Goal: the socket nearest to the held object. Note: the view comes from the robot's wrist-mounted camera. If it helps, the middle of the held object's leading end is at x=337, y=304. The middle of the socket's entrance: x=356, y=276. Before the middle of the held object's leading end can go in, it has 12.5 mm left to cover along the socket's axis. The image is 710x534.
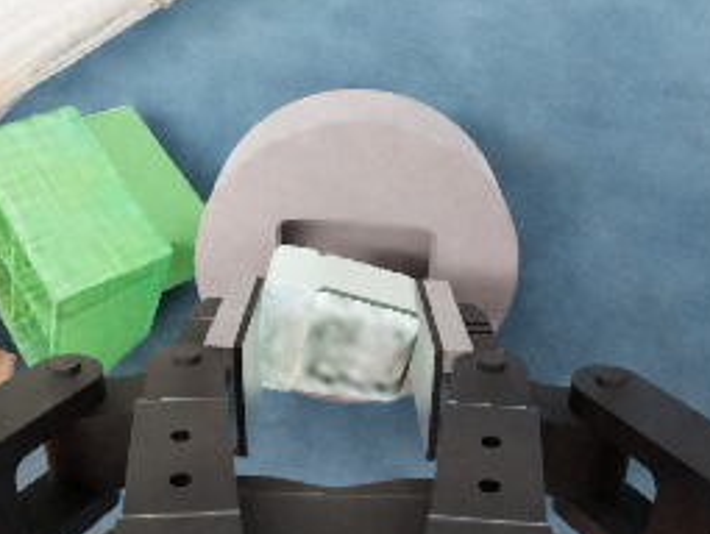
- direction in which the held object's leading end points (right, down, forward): [-0.05, -0.36, 0.93]

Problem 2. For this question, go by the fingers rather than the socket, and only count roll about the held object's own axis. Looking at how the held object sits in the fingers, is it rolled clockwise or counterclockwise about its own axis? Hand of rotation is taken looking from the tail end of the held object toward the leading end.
clockwise
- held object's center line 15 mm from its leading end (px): x=336, y=338
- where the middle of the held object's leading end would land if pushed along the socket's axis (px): x=338, y=276
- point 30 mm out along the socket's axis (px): x=356, y=349

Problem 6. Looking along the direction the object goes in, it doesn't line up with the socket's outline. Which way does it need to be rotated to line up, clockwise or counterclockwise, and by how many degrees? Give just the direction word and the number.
counterclockwise 12.0

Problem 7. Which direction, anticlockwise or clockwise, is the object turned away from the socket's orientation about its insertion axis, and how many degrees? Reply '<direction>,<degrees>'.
clockwise,12.0
